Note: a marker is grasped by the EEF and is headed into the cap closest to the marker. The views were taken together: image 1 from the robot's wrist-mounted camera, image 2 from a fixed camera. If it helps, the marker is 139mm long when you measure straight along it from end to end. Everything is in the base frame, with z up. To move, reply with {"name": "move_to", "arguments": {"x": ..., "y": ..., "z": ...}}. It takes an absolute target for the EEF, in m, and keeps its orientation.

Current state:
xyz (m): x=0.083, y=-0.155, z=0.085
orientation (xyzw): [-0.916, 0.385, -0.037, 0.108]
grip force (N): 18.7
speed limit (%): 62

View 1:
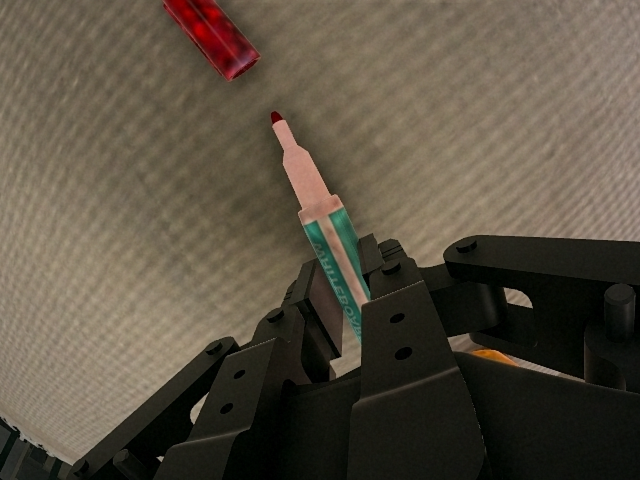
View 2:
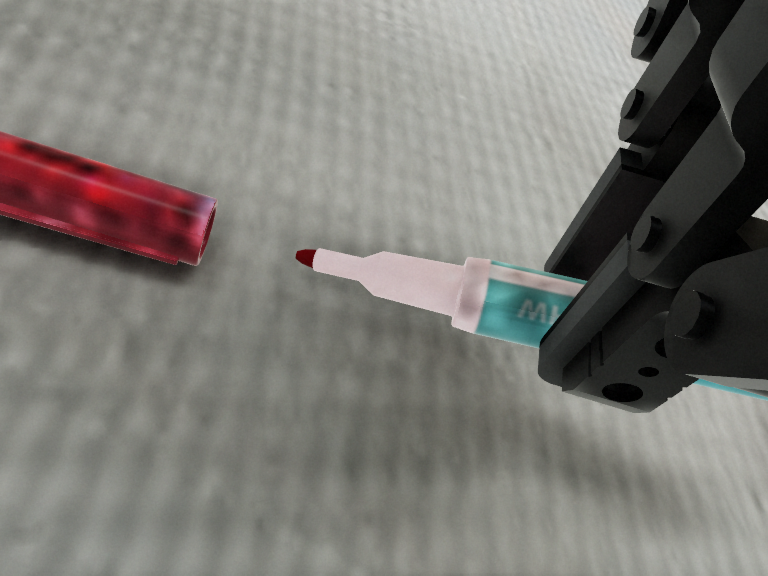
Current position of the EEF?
x=0.083, y=-0.155, z=0.085
